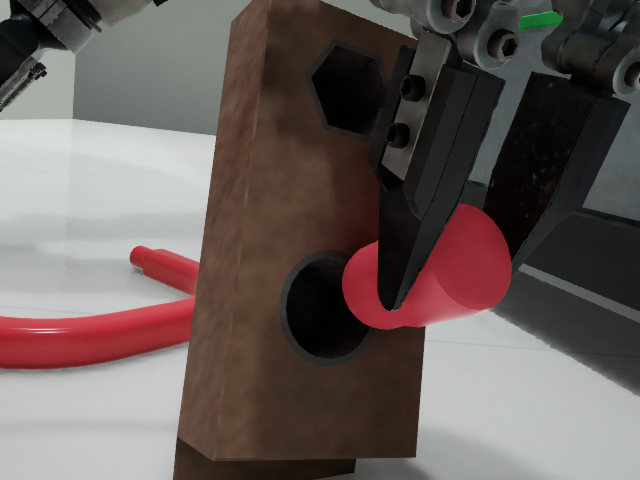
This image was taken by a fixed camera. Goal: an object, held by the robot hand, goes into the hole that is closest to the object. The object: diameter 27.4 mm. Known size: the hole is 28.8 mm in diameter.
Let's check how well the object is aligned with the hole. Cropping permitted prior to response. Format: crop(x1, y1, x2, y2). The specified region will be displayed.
crop(200, 120, 560, 480)
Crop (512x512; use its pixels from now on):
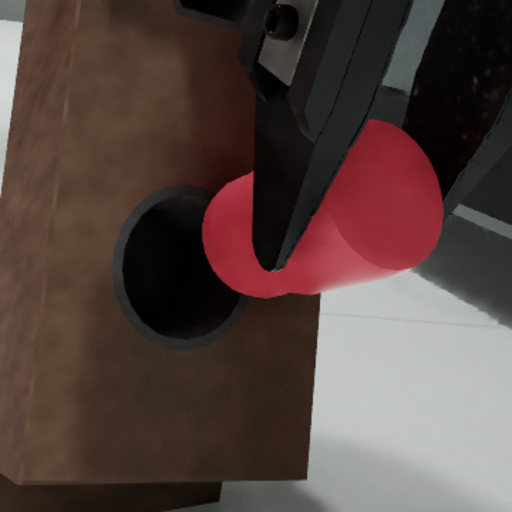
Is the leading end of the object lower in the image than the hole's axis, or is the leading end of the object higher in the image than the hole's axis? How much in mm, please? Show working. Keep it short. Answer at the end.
Leading end at (251, 239), hole at (186, 267)
Gap along the axis ≈ 3.3 mm
Pushed straight in, it lands at (242, 239)
Its miss has a component of 28.3 px toward the top of the picture
Scale that way ≈ 4.88 px/mm
Offset = 28.3 / 4.88 = 5.8 mm
Final answer: Higher, 5.8 mm
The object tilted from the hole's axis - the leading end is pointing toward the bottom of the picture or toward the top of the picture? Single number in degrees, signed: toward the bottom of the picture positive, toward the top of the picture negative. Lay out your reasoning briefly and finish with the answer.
Leading end at (251, 239)
30 mm back along its center line: (345, 207)
If it were straight, that would be at (349, 237)
The difference has a component of 30.6 px toward the top of the picture
At about 5.66 px/mm, that's 30.6 / 5.66 = 5.4 mm
Its back end leans asin(5.4 / 30) = 10° that way, so its leading end points toward the bottom of the picture
Final answer: 10
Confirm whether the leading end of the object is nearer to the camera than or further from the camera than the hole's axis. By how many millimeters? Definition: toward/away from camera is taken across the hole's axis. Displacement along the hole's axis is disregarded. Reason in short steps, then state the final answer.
Leading end at (251, 239), hole at (186, 267)
Gap along the axis ≈ 3.3 mm
Pushed straight in, it lands at (242, 239)
Its miss has a component of 55.3 px further from the camera
Scale that way ≈ 4.09 px/mm
Offset = 55.3 / 4.09 = 13.5 mm
Final answer: Further, 13.5 mm
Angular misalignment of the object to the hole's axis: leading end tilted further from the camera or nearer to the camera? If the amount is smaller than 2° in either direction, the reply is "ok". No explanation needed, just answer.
ok
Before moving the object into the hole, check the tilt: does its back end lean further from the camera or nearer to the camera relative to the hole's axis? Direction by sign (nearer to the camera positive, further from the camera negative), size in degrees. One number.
1
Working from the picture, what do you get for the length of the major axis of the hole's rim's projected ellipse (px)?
145 px
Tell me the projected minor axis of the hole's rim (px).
123 px
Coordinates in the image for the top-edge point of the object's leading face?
(245, 183)
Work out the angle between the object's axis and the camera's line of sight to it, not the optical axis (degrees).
36°
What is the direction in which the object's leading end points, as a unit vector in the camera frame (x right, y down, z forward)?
[-0.48, 0.26, 0.84]
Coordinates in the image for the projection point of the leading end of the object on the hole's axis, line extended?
(195, 267)
